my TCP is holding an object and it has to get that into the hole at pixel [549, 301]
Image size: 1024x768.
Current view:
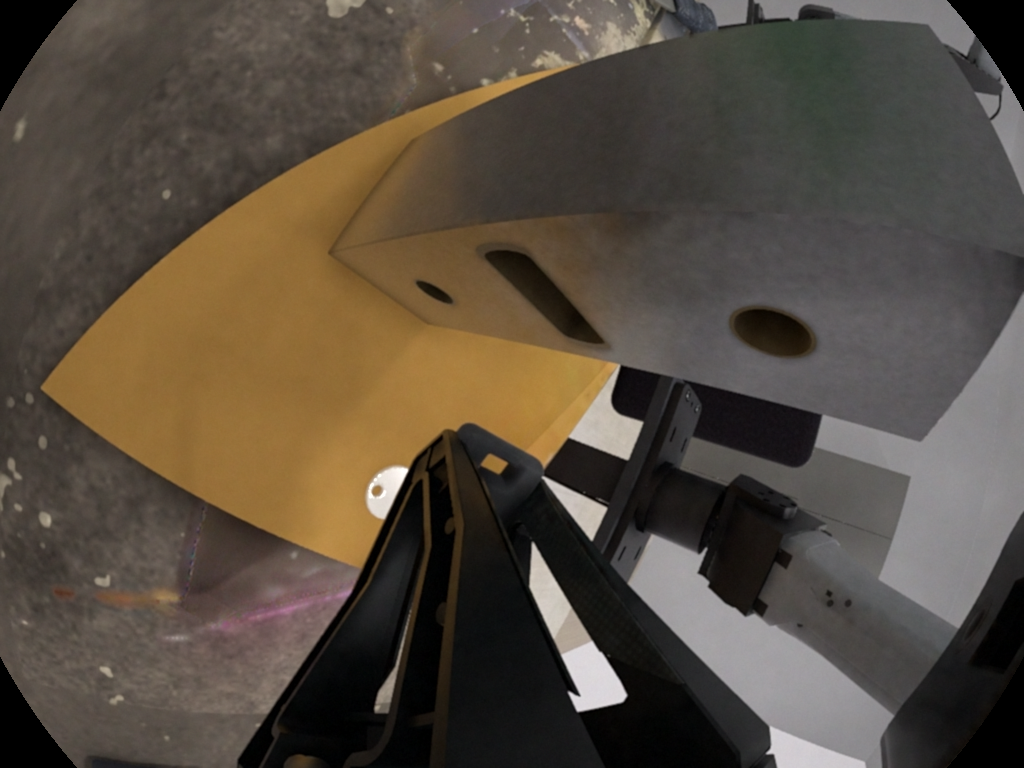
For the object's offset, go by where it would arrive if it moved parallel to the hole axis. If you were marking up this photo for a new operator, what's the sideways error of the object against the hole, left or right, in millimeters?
Right, 5.9 mm
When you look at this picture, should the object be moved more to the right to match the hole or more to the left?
left
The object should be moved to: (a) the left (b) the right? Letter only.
a
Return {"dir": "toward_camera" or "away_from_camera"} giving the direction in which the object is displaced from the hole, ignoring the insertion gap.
{"dir": "away_from_camera"}
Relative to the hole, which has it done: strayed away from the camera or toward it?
away
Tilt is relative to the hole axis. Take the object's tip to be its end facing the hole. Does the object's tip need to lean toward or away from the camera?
It needs to lean away from the camera.
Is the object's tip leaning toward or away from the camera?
It's leaning toward the camera.
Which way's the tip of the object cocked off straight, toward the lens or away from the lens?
Toward
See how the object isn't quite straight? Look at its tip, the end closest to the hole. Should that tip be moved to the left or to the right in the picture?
Left
